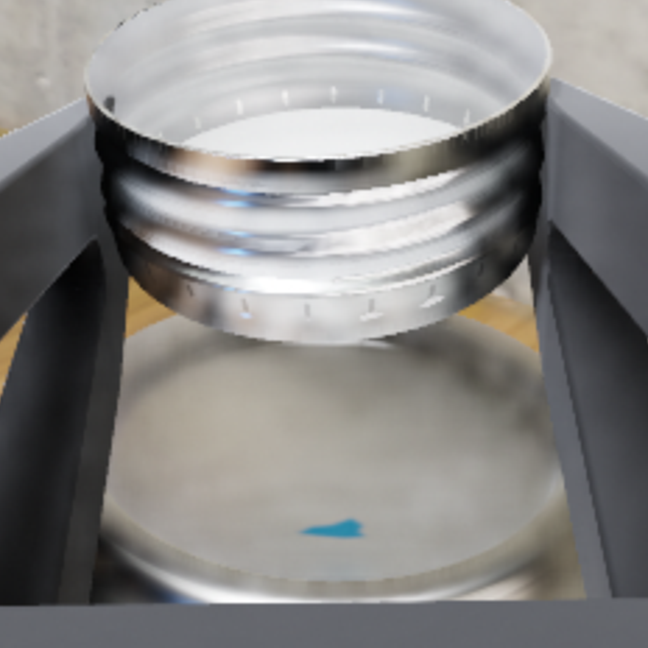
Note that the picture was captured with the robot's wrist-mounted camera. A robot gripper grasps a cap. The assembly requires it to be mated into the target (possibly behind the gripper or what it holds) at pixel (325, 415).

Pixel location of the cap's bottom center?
(324, 222)

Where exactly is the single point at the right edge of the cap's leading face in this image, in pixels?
(534, 216)

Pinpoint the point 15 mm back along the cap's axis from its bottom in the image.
(316, 70)

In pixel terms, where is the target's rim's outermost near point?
(323, 576)

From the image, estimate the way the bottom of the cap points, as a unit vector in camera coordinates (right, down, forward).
[0.07, 0.89, 0.45]

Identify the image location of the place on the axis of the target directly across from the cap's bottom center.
(328, 224)

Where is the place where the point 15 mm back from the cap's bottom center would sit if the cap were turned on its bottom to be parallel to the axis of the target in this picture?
(326, 62)

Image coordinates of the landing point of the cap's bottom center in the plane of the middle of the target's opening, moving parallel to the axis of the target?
(321, 412)

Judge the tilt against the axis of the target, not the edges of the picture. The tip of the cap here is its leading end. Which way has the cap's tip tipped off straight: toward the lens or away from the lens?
Away from the lens, by 7°.

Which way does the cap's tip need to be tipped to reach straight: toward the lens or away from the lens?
Toward the lens, by 7°.

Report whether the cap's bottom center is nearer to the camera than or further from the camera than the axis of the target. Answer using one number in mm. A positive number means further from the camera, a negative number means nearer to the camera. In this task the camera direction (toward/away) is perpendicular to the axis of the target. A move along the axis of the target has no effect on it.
0.4

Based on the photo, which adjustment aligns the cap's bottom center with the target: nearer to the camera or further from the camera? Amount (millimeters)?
Nearer, 0.4 mm

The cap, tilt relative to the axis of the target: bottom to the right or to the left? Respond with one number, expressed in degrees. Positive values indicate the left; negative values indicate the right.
-3

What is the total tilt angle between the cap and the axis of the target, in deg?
8°
